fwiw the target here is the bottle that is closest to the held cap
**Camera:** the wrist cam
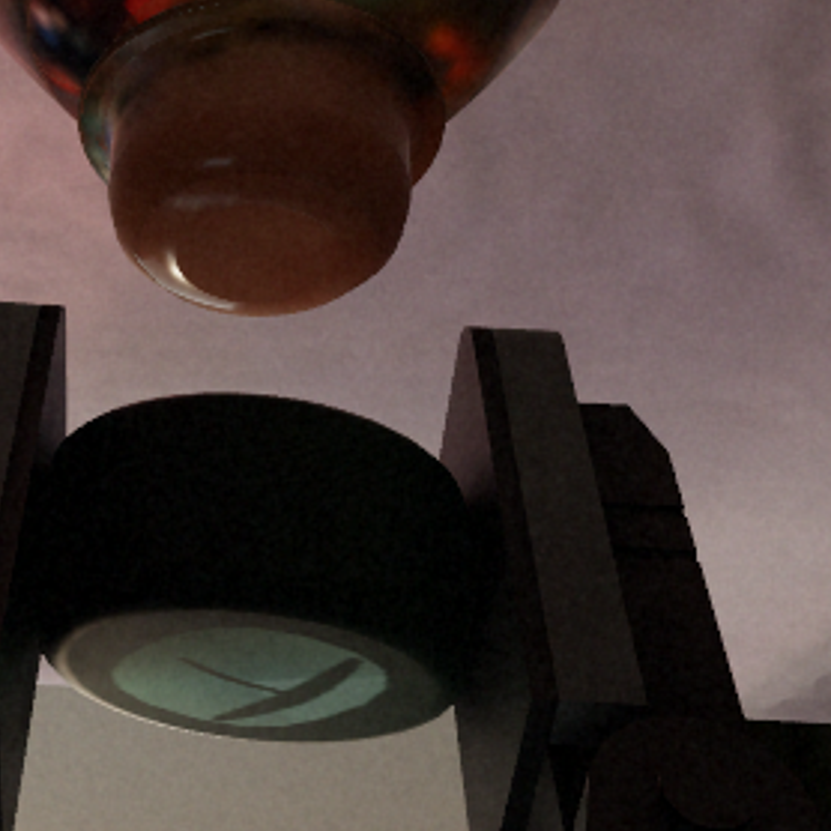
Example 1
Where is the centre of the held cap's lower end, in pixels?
[254, 478]
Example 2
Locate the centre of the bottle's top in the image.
[258, 256]
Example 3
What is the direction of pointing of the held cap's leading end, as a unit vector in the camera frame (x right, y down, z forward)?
[0.09, -0.84, 0.54]
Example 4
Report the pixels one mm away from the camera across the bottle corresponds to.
7.1
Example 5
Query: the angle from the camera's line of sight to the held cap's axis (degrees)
64
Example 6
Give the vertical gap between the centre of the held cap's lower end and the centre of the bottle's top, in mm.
23.9
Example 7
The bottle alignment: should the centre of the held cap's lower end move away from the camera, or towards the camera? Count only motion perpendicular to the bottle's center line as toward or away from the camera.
away
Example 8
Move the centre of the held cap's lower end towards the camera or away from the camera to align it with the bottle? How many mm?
4.1 mm away
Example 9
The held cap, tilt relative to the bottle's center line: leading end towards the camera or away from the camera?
towards
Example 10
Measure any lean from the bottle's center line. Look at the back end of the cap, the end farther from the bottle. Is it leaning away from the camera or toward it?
Away
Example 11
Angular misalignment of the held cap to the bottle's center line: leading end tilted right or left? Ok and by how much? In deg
2° right
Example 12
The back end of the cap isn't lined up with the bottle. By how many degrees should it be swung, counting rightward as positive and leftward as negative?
+2°
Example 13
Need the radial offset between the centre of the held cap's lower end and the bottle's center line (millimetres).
4.1
